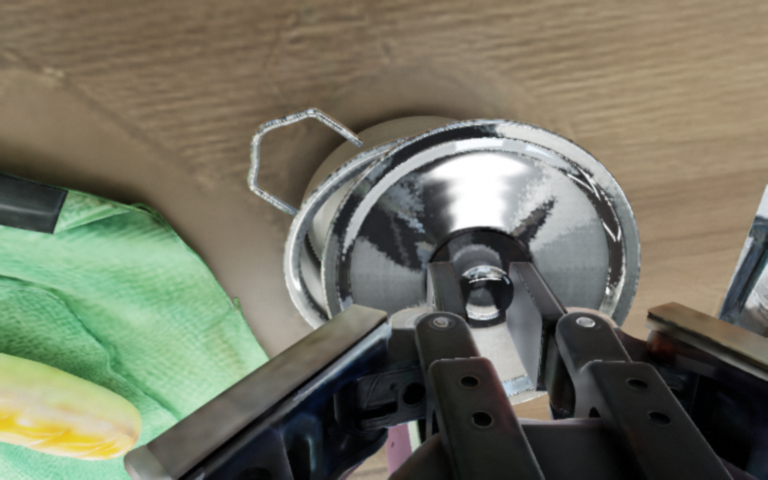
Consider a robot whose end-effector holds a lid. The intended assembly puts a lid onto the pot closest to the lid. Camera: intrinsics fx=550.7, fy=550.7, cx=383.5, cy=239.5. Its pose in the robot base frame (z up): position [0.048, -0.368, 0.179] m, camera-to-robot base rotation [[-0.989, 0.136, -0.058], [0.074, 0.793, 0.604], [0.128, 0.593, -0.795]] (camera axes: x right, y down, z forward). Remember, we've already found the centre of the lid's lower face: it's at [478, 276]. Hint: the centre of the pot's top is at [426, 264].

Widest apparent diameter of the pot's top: 287 px
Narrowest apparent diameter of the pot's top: 218 px
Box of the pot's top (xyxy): [285, 136, 564, 359]
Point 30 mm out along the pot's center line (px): [444, 325]
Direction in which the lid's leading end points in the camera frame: [0.01, -0.36, 0.93]
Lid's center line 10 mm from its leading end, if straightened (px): [487, 298]
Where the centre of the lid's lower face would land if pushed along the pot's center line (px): [462, 237]
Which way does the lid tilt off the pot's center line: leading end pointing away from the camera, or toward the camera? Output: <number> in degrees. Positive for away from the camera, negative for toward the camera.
17
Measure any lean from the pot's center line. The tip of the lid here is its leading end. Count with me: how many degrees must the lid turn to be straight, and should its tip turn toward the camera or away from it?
17 degrees, toward the camera.
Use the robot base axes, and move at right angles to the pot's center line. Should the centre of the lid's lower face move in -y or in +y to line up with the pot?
+y
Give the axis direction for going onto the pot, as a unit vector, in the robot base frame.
[0.00, 0.00, -1.00]
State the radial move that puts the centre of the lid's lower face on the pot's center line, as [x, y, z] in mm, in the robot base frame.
[12.6, 10.0, 0.0]
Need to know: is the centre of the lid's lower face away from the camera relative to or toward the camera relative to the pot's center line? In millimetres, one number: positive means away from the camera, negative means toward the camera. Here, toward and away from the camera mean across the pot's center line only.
-7
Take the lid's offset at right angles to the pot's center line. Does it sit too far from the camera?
No.
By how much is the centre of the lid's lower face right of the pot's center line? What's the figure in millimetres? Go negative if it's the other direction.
15
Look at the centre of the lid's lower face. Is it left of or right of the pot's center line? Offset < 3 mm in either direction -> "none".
Right
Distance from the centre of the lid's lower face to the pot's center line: 16 mm
